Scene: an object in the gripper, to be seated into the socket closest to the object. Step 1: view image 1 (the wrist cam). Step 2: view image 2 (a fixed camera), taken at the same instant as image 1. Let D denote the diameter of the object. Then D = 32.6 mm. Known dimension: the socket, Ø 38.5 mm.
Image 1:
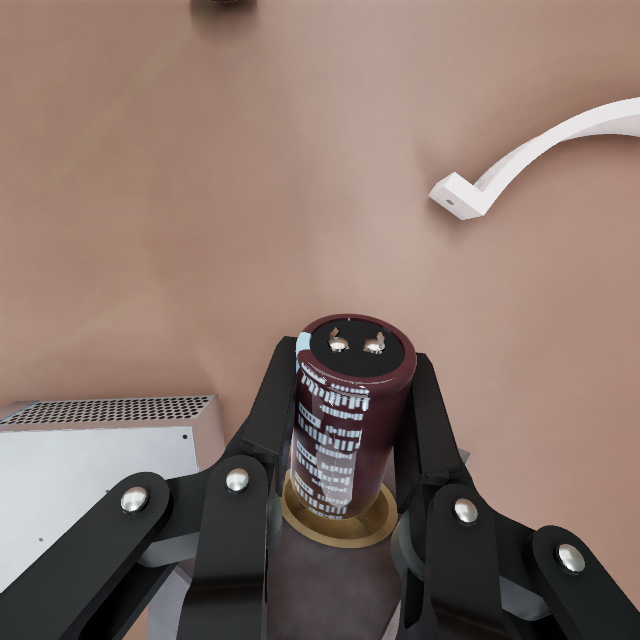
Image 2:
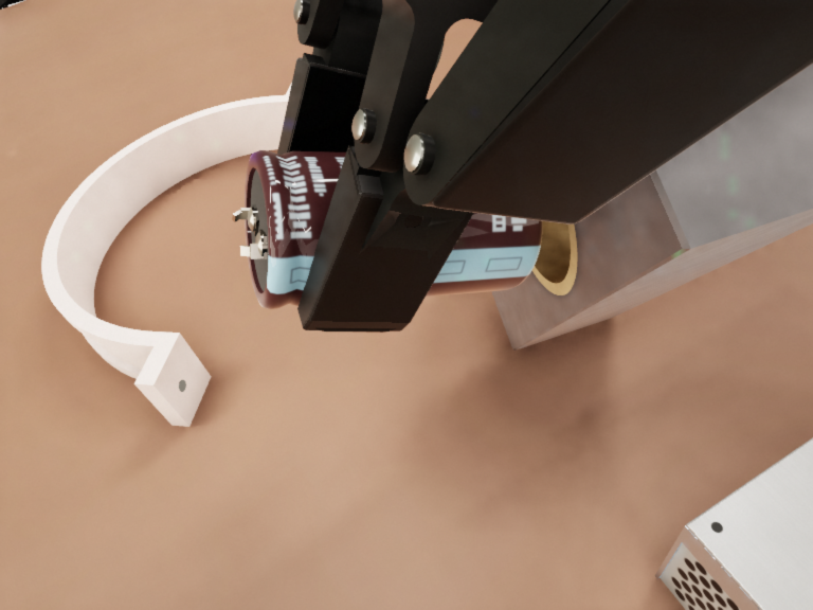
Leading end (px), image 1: [335, 476]
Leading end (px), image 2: [505, 224]
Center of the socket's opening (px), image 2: [534, 210]
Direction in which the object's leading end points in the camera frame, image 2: [0.92, -0.08, 0.39]
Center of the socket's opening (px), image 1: [336, 496]
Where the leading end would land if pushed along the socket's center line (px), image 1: [331, 496]
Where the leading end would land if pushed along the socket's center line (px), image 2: [537, 214]
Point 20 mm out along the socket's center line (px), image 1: [345, 448]
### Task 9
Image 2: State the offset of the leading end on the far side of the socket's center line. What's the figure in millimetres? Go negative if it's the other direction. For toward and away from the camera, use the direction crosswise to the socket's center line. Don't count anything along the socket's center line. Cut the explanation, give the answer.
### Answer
-1.4
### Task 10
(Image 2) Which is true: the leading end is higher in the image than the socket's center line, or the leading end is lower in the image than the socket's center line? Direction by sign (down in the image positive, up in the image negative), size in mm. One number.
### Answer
1.2
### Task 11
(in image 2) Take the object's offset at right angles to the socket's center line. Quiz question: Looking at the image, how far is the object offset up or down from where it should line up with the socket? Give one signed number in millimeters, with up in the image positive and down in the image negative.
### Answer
-1.2 mm
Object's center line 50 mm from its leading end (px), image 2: [306, 230]
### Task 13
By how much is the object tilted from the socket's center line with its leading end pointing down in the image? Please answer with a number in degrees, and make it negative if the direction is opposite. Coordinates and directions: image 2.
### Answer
14
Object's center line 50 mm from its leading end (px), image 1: [352, 373]
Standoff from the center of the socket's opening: 8.4 mm
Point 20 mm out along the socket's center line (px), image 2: [459, 233]
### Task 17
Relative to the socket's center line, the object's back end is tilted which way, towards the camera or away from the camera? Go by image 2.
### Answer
Towards
